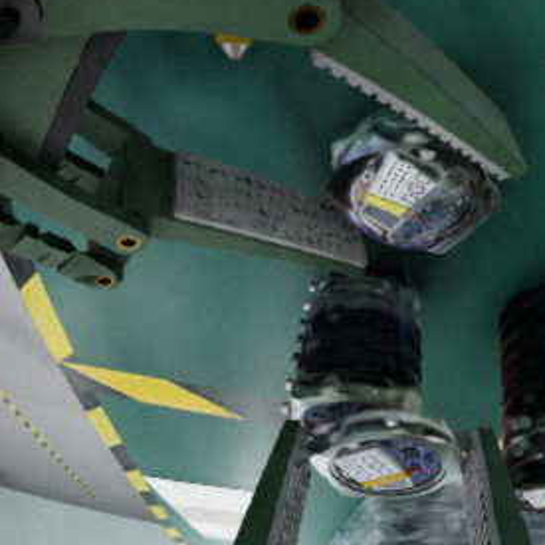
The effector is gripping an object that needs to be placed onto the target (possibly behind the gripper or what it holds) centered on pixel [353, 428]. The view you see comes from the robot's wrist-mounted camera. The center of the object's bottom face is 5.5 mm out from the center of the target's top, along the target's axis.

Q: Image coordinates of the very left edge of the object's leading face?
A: [323, 441]

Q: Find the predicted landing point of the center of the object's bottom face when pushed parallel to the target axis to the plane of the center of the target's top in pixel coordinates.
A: [389, 430]

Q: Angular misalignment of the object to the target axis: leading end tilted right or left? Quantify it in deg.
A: left, 1°

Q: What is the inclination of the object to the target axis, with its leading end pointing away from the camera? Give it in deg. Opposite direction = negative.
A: 10

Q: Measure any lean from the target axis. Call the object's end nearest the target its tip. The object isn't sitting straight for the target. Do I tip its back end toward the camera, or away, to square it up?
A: Away

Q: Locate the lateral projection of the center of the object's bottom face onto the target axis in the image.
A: [352, 443]

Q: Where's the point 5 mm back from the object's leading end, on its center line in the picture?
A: [388, 458]

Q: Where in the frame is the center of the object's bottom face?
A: [388, 445]
